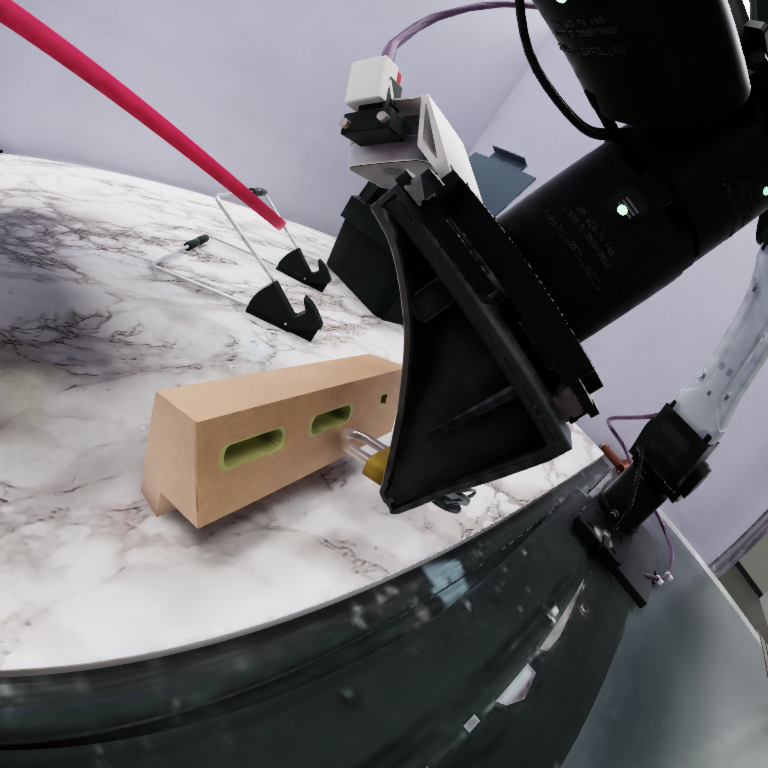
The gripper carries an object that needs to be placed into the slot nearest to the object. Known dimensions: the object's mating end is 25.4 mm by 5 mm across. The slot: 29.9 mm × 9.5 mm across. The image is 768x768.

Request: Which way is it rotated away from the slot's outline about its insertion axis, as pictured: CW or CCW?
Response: CW

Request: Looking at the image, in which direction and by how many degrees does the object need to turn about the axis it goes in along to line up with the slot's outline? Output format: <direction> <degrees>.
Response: counterclockwise 8

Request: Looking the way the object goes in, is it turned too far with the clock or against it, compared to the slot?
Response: With it

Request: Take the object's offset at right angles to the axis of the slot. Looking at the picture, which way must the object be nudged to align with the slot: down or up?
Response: Up

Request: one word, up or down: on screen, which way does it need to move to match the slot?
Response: up

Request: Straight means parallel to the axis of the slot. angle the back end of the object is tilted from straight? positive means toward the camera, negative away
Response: -8°

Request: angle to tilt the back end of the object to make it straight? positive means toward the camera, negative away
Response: +8°

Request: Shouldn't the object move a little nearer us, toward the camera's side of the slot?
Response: Yes

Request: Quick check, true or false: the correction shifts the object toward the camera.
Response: True

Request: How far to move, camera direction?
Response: 12.2 mm toward the camera.

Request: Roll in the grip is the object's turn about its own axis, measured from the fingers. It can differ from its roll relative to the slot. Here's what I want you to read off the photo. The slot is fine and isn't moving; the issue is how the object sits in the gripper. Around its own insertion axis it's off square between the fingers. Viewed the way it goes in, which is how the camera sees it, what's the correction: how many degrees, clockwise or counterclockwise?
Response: 9 degrees counterclockwise

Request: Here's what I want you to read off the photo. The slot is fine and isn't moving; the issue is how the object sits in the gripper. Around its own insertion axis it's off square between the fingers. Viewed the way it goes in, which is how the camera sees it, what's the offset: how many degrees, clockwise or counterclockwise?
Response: 9 degrees clockwise

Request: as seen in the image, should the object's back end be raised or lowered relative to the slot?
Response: it should be raised.

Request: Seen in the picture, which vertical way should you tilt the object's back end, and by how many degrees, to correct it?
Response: Up, 7°
